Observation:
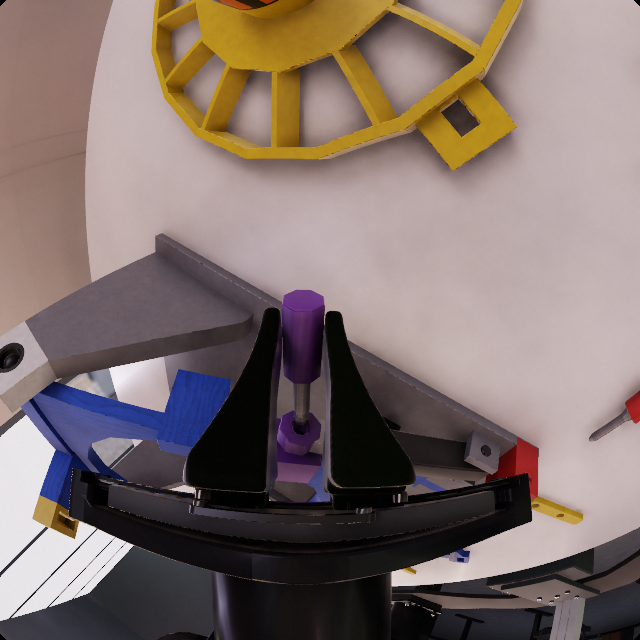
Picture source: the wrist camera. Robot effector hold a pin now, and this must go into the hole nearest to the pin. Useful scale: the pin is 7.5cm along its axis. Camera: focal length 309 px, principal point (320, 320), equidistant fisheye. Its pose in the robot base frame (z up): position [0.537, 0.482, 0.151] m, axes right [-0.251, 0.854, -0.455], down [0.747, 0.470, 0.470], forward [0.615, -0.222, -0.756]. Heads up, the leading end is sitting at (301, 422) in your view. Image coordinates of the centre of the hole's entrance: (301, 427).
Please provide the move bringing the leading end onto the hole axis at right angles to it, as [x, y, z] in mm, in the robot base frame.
[0.0, 1.1, 1.4]
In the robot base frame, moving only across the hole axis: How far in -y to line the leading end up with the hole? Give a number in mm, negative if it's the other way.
-1.1
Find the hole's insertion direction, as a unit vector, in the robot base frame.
[1.00, 0.00, 0.02]
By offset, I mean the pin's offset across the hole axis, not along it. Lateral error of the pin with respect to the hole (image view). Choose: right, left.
Left
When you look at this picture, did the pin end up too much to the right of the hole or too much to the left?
left
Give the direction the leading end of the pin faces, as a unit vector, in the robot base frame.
[0.97, 0.22, -0.01]
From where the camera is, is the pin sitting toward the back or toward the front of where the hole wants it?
back
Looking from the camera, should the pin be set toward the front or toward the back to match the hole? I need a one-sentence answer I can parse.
It should be set toward the front.
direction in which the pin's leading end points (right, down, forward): [-0.05, 0.83, 0.56]
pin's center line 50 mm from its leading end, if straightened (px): (327, 360)
